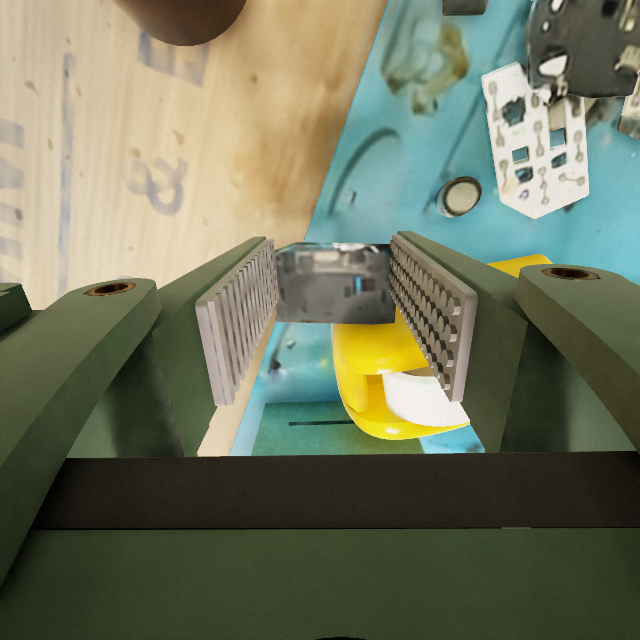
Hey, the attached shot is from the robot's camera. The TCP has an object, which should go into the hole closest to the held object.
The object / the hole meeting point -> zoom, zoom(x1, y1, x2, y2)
zoom(190, 180, 560, 550)
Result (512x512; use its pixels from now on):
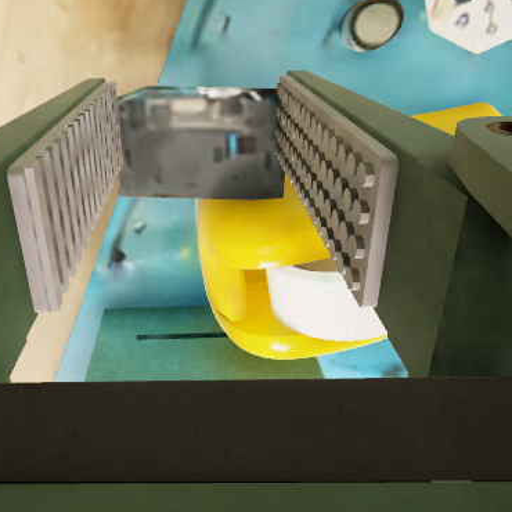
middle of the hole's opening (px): [203, 335]
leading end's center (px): [199, 197]
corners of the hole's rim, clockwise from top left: [136, 335], [269, 331], [271, 336], [135, 340]
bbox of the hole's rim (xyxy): [135, 331, 271, 340]
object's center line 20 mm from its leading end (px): [196, 134]
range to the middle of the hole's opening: 17.2 cm
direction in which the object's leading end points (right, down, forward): [0.05, 0.86, 0.51]
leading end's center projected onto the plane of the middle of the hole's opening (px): [204, 358]
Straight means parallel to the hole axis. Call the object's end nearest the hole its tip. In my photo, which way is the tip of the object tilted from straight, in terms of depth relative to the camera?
Away from the camera
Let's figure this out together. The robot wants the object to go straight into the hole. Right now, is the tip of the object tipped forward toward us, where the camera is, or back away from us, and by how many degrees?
Back away from us, 9 degrees.
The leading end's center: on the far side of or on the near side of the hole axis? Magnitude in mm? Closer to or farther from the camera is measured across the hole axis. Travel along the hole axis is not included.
12 mm to the near side
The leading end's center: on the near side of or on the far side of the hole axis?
near side
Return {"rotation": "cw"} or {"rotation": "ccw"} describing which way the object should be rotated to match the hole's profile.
{"rotation": "ccw"}
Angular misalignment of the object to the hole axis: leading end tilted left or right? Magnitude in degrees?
0°
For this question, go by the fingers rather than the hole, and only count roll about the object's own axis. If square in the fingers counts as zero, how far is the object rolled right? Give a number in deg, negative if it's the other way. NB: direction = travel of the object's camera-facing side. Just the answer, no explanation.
-6
